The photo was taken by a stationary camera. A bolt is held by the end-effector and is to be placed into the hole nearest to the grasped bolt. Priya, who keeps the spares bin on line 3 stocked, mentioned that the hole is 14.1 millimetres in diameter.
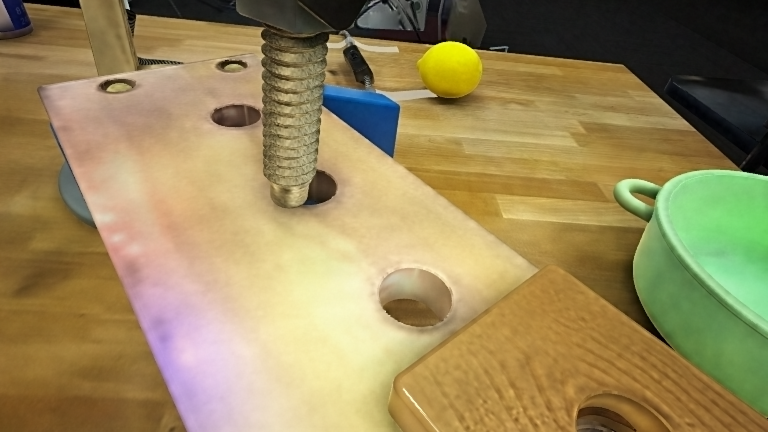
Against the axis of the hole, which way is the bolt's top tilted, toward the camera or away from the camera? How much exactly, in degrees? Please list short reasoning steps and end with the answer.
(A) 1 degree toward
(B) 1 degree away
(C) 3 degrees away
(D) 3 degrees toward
Leading end at x=288, y=197
30 mm back along its center line: x=293, y=76
If it were straight, that would be at x=281, y=71
The difference has a component of 4.0 px toward the camera
At about 2.24 px/mm, that's 4.0 / 2.24 = 1.8 mm
Its top leans asin(1.8 / 30) = 3° that way, so its leading end points away from the camera
Final answer: D
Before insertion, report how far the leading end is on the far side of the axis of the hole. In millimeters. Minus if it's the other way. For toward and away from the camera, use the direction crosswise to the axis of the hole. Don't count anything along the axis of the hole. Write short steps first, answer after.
Leading end at x=288, y=197, hole at x=307, y=185
Gap along the axis ≈ 0.9 mm
Pushed straight in, it lands at x=289, y=200
Its miss has a component of 14.1 px toward the camera
Scale that way ≈ 2.6 px/mm
Offset = 14.1 / 2.6 = 5.4 mm
Final answer: -5.4
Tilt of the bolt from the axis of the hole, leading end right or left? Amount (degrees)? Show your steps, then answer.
Leading end at x=288, y=197
30 mm back along its center line: x=293, y=76
If it were straight, that would be at x=281, y=71
The difference has a component of 12.3 px right
At about 5.58 px/mm, that's 12.3 / 5.58 = 2.2 mm
Its top leans asin(2.2 / 30) = 4° that way, so its leading end points left
Final answer: Left, 4 degrees
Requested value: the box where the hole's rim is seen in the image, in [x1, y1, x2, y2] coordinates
[278, 169, 336, 204]
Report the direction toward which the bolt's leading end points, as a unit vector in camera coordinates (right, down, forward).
[-0.18, 0.71, 0.68]
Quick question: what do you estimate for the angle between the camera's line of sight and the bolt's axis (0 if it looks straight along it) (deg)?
48 degrees
